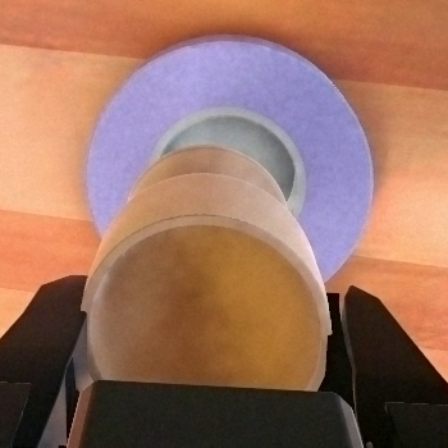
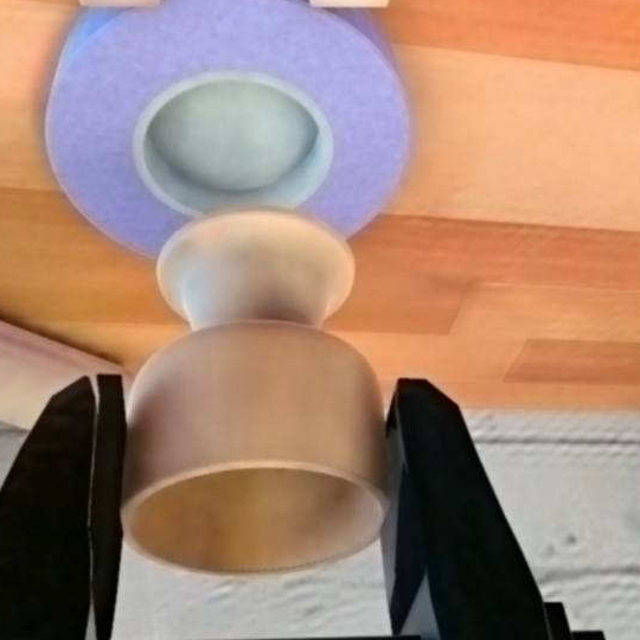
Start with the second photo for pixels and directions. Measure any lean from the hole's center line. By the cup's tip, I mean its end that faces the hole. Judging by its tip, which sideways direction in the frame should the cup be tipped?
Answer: Left

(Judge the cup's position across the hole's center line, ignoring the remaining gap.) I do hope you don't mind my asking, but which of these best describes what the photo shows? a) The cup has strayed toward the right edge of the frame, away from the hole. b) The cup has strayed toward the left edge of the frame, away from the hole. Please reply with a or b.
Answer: a

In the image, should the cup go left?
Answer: Yes

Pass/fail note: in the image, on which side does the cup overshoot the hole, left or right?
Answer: Right

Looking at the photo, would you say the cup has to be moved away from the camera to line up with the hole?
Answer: No

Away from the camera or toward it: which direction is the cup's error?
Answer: Away from the camera.

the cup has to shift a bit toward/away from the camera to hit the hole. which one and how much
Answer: toward, 2.3 mm
